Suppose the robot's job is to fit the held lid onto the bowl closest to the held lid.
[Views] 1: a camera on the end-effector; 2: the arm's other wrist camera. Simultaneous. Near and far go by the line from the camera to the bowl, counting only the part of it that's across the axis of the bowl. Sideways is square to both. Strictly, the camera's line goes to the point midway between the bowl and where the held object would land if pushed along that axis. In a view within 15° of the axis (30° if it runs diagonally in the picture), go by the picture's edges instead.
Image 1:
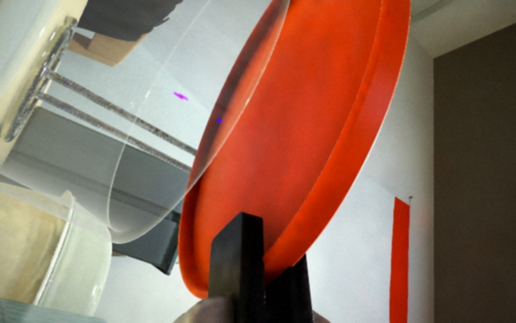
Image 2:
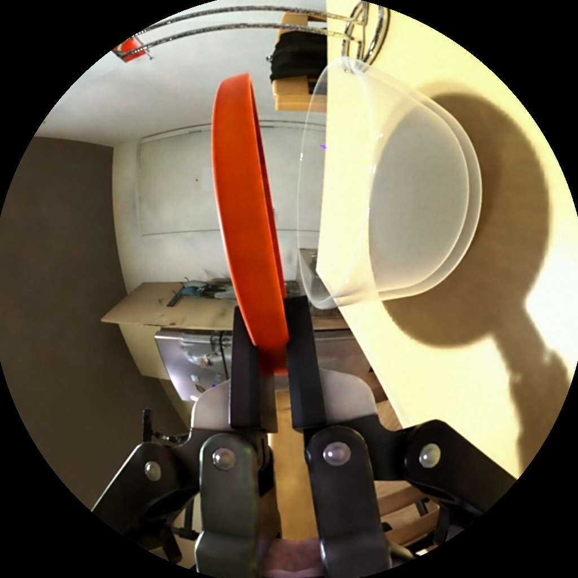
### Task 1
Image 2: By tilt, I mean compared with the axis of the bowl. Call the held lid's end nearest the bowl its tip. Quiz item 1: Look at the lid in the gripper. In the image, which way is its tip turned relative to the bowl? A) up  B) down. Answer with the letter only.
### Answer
A

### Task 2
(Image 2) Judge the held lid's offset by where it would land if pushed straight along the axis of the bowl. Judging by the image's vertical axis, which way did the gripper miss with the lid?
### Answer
Down
